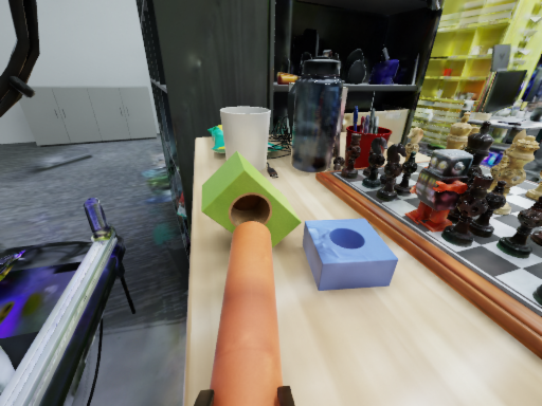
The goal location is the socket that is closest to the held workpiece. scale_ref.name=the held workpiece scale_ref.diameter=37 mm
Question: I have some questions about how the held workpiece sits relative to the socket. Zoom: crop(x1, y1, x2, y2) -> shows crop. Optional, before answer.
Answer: crop(160, 150, 390, 380)
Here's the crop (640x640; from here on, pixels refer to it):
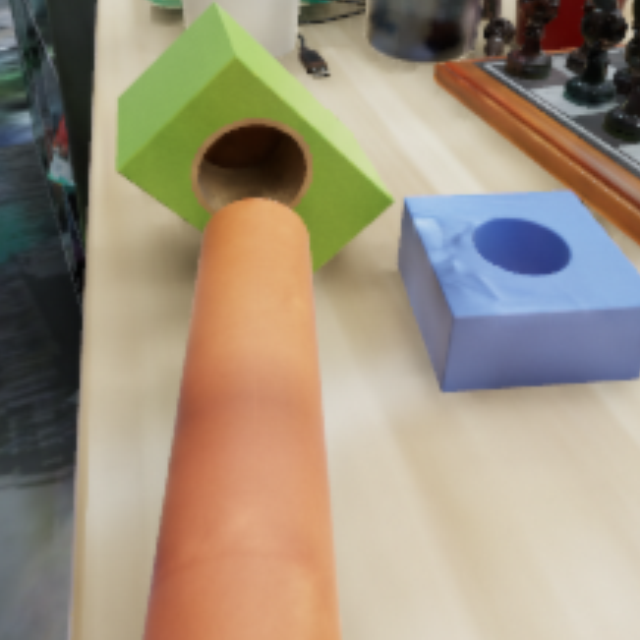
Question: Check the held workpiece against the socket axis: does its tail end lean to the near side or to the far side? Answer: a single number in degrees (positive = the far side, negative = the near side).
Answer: -3
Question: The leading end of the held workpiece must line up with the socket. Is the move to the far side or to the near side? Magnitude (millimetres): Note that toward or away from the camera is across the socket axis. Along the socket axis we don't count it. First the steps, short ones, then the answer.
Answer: Leading end at (256,242), socket at (253,174)
Gap along the axis ≈ 26.3 mm
Pushed straight in, it lands at (244,202)
Its miss has a component of 24.4 px to the far side
Scale that way ≈ 2.25 px/mm
Offset = 24.4 / 2.25 = 10.8 mm
So: 10.8 mm to the near side
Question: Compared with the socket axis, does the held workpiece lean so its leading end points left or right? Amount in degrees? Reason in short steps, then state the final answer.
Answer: Leading end at (256,242)
50 mm back along its center line: (252,348)
If it were straight, that would be at (285,346)
The difference has a component of 31.8 px left
At about 3.57 px/mm, that's 31.8 / 3.57 = 8.9 mm
Its tail end leans asin(8.9 / 50) = 10° that way, so its leading end points right
So: 10° right
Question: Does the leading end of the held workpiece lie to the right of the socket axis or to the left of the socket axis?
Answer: left
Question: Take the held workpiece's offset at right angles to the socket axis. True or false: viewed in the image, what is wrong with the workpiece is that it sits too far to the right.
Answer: False
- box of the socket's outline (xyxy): [197, 124, 306, 220]
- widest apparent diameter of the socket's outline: 110 px
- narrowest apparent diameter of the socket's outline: 93 px
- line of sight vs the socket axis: 32°
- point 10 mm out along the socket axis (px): (257,187)
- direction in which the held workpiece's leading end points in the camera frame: [-0.05, -0.47, 0.88]
